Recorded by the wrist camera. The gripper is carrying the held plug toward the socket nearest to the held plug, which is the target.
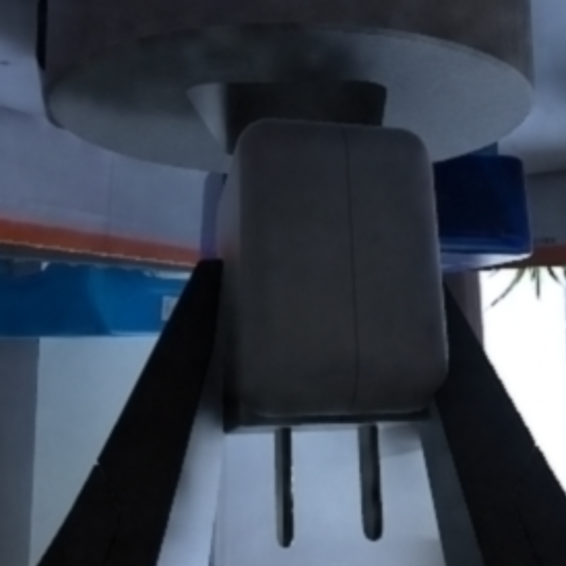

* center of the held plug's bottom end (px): [311, 162]
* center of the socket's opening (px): [295, 125]
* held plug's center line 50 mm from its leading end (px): [322, 478]
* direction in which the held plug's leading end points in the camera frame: [-0.04, -0.96, 0.28]
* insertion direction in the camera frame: [-0.02, -0.99, 0.13]
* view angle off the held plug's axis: 67 degrees
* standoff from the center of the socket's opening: 8 mm
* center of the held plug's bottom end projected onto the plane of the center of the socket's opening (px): [310, 113]
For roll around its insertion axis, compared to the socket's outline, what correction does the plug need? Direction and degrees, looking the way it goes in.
Counterclockwise 15°
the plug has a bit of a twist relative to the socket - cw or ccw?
cw
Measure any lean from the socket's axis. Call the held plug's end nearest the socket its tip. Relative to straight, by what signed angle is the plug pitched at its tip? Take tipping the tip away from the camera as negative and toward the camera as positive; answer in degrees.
-9°
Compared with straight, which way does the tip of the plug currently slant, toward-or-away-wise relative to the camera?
Away from the camera
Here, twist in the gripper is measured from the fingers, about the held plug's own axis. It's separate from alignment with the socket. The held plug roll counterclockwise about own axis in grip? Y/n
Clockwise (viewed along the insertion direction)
no
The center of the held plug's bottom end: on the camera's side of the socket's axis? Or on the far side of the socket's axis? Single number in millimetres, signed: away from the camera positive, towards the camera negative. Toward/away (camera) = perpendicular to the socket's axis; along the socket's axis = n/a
-7
